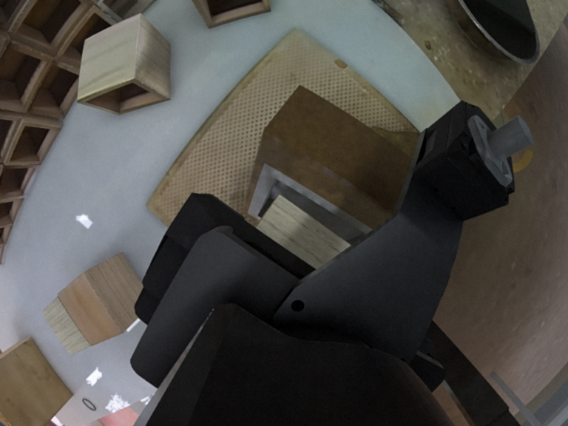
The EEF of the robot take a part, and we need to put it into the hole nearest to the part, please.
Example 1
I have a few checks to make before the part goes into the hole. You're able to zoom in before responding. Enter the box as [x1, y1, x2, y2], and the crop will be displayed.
[230, 40, 510, 320]
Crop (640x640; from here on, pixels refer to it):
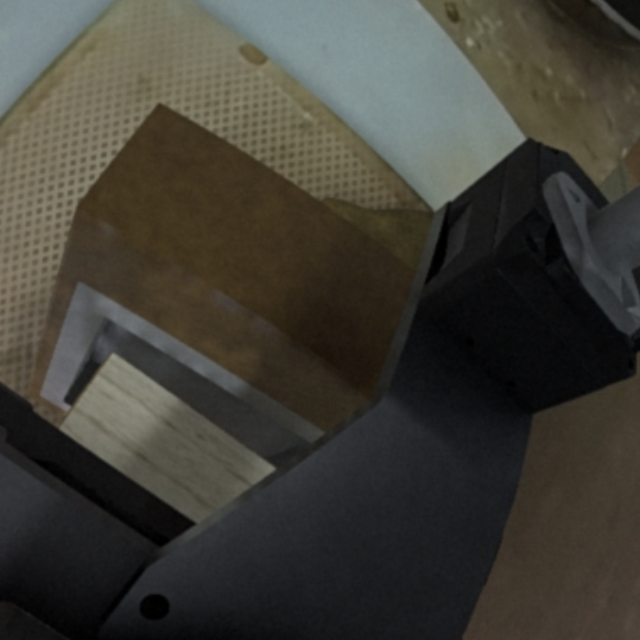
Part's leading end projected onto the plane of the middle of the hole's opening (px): [196, 441]
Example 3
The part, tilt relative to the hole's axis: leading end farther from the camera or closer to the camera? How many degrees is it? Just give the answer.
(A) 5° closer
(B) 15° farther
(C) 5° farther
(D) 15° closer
C
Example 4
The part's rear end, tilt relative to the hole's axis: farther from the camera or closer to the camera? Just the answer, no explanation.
Closer
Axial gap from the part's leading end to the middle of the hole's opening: 11.5 mm
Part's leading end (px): [182, 469]
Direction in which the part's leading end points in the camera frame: [0.51, -0.75, 0.42]
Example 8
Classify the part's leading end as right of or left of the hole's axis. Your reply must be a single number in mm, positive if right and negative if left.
+3.7
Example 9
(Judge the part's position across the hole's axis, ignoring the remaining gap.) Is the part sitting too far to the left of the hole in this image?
No
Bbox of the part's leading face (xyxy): [58, 349, 348, 544]
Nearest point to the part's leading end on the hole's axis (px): [173, 461]
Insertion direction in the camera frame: [0.46, -0.82, 0.35]
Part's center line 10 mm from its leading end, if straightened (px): [169, 495]
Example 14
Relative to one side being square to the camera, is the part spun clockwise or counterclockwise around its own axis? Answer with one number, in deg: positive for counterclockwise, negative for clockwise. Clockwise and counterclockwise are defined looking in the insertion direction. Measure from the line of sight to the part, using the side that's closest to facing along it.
-12
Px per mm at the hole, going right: 2.9
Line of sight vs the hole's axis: 70°
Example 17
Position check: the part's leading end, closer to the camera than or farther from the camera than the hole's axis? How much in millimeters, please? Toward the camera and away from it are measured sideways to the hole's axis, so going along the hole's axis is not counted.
Farther, 4.0 mm
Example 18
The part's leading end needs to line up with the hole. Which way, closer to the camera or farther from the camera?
Closer
